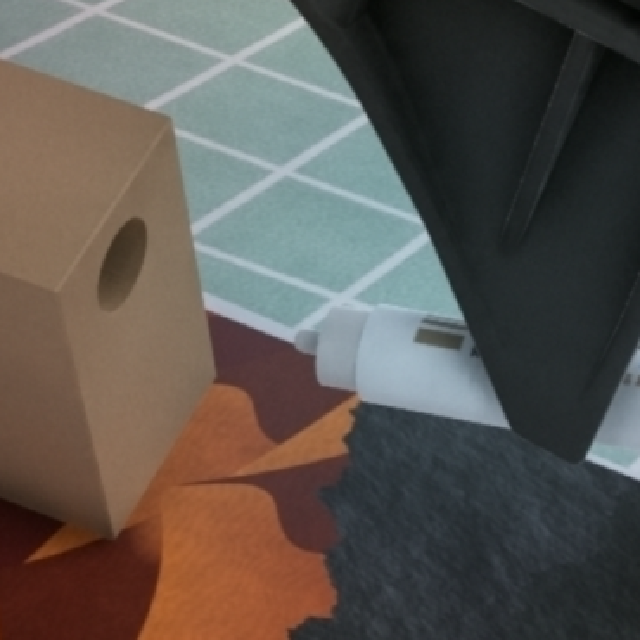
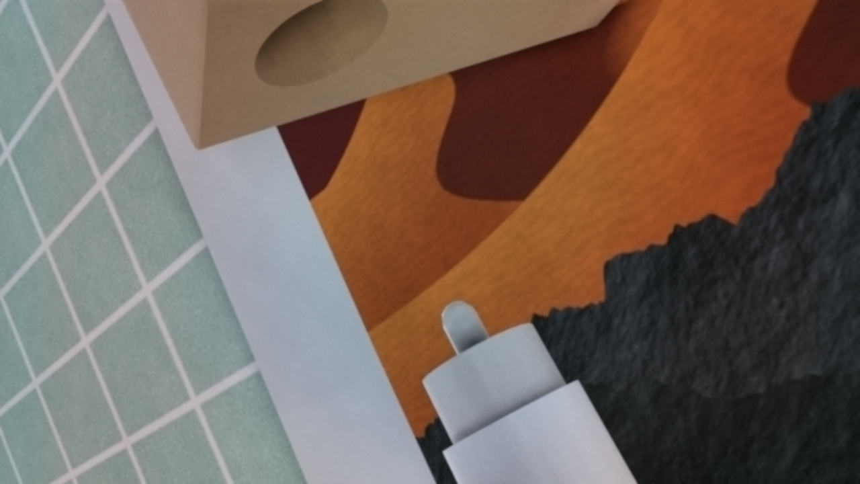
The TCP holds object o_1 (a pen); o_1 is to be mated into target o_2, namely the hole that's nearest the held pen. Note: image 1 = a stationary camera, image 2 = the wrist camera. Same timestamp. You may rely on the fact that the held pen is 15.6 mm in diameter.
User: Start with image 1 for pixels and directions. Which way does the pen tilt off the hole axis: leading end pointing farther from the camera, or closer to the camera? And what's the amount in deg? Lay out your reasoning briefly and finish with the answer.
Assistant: If it were straight, the pen would be seen about 71° from end-on
It's seen about 72° from end-on
Its back end leans 72 - 71 = 1° farther from the camera, so its leading end points closer to the camera
So: closer, 1°
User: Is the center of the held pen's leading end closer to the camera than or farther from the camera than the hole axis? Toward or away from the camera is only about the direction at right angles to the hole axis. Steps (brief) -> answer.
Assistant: Image 1: leading end at (294, 338), hole at (122, 265)
Image 2: leading end at (451, 303), hole at (323, 43)
Let g be the gap along the axis, d the offset away from image 1's camera, and s the offset downward in image 1
s ≈ 1.7 mm
In image 1 it looks 29.6 mm out along the axis: 0.93 g + 0.38 d = 29.6
In image 2 it looks -1.1 mm across the axis (right is positive): 1.0 d + 0.09 s = -1.1
Solving: g = 32.3 mm, d = -1.3 mm
So: closer
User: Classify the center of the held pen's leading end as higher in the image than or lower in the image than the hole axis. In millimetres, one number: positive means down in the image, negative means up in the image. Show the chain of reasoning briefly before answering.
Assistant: Leading end at (294, 338), hole at (122, 265)
Gap along the axis ≈ 32.5 mm
Pushed straight in, it lands at (116, 274)
Its miss has a component of 10.6 px down in the image
Scale that way ≈ 6.17 px/mm
Offset = 10.6 / 6.17 = 1.7 mm
So: +1.7
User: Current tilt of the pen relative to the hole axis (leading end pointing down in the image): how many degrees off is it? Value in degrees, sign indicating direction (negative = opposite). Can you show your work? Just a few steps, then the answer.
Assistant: Leading end at (294, 338)
20 mm back along its center line: (413, 359)
If it were straight, that would be at (407, 379)
The difference has a component of 20.0 px up in the image
At about 6.36 px/mm, that's 20.0 / 6.36 = 3.1 mm
Its back end leans asin(3.1 / 20) = 9° that way, so its leading end points down in the image
So: +9
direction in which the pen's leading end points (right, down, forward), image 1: [-0.95, -0.17, 0.28]
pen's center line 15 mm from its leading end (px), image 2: (518, 432)
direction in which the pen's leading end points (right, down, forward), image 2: [-0.45, -0.84, 0.30]
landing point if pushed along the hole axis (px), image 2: (318, 54)
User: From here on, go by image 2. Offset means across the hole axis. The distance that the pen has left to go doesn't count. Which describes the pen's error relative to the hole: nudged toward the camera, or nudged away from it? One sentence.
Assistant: It's nudged away from the camera.
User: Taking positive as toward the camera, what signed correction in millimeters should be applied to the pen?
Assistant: +1.8 mm
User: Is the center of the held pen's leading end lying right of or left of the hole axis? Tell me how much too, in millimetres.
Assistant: left, 1.1 mm
